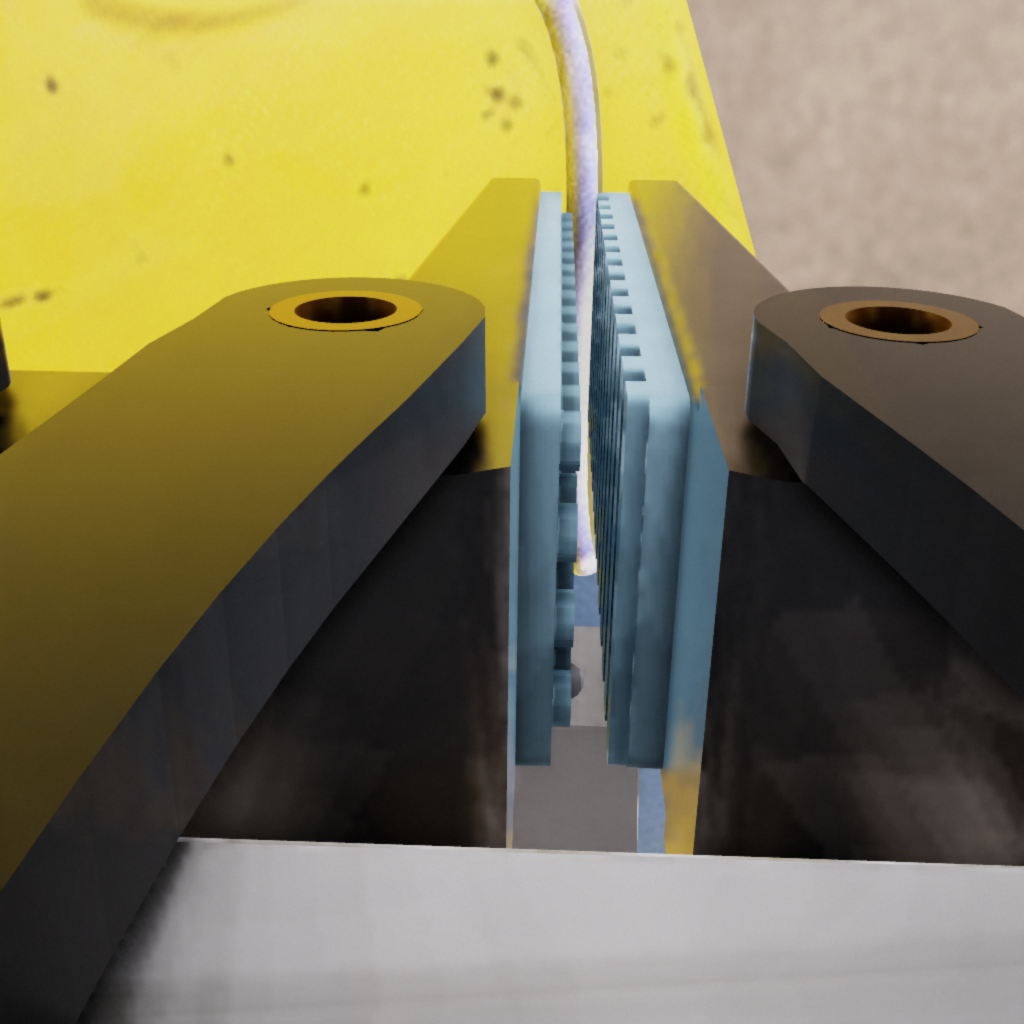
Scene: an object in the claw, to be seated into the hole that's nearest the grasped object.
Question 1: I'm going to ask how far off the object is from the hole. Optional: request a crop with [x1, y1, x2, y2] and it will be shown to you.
[300, 320, 890, 910]
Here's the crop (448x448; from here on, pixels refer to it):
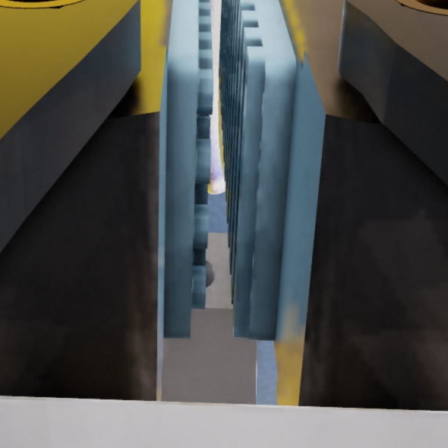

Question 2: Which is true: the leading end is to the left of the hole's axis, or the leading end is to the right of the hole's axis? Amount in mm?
4 mm right

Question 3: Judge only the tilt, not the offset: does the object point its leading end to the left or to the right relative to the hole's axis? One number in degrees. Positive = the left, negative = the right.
1

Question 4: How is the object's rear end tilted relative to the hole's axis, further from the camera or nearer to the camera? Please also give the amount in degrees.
12 deg further

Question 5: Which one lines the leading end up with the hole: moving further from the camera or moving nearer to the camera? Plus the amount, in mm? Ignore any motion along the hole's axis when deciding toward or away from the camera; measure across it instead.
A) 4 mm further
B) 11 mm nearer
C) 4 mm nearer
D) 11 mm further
A

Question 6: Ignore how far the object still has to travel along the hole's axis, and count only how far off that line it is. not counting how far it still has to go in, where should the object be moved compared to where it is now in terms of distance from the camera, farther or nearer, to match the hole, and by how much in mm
farther, 4 mm
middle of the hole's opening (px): (190, 273)
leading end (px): (216, 191)
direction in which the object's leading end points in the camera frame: [0.04, 0.90, 0.42]
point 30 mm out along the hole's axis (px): (182, 119)
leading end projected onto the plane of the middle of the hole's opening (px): (218, 291)
